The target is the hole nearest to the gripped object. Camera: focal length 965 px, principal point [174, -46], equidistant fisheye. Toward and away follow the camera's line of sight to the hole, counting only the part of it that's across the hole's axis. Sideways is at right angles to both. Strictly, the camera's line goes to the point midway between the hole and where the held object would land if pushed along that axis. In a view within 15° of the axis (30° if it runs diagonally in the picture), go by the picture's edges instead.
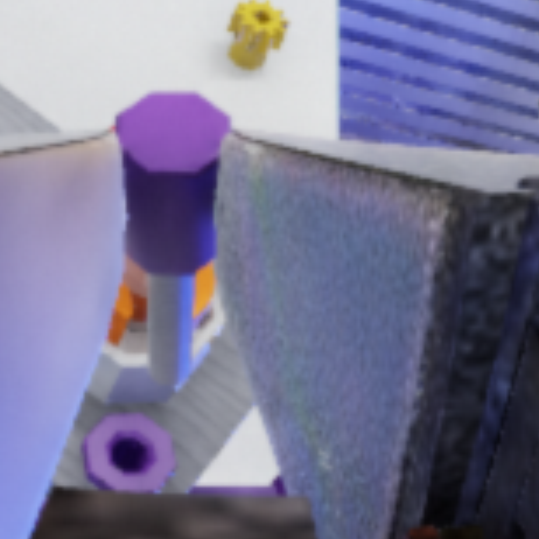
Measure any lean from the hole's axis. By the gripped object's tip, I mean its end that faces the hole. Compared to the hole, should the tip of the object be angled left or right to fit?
Left.
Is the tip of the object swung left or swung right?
It's swung right.
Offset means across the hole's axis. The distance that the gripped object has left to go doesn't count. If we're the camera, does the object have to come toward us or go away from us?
away from us
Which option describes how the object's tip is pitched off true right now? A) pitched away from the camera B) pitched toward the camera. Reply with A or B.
A
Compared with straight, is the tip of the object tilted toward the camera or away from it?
The tip is tilted 7° away from the camera.
